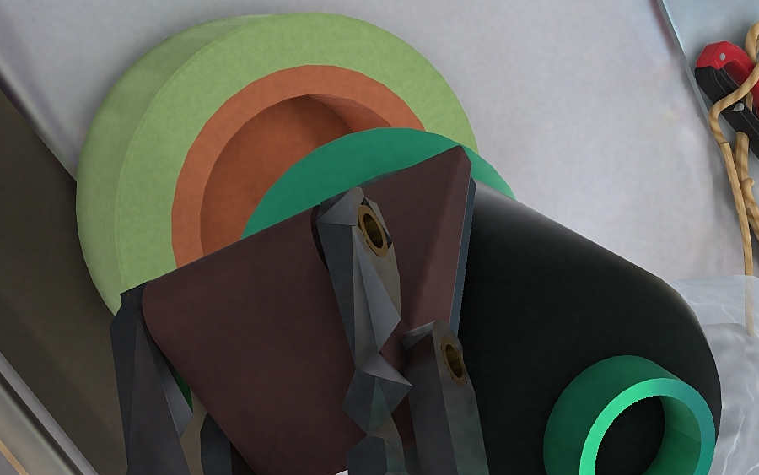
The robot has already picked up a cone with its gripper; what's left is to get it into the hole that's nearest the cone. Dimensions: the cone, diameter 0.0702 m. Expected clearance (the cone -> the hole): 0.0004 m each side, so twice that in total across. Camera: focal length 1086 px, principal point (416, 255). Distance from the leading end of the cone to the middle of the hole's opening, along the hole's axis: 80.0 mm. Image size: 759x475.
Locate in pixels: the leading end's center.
(386, 290)
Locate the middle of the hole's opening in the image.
(317, 219)
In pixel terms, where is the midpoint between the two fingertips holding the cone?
(496, 312)
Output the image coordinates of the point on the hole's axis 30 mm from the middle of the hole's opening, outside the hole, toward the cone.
(365, 234)
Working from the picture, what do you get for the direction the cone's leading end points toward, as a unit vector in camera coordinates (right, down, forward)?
[-0.39, -0.21, 0.90]
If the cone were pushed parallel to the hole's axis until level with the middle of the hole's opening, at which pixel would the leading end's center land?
(248, 234)
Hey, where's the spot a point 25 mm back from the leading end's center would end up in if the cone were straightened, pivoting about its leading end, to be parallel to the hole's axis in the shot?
(447, 315)
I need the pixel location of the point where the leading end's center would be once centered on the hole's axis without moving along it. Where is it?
(469, 268)
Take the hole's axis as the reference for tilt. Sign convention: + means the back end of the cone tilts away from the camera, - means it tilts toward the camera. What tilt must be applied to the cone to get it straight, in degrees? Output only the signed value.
+6
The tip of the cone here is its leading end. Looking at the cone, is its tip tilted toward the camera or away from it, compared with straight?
away
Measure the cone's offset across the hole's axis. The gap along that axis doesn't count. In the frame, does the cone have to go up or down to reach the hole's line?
It has to go up in the frame.
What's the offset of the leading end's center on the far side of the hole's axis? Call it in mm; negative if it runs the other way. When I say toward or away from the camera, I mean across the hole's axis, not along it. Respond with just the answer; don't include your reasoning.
-18
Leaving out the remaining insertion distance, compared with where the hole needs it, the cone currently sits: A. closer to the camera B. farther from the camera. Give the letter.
A
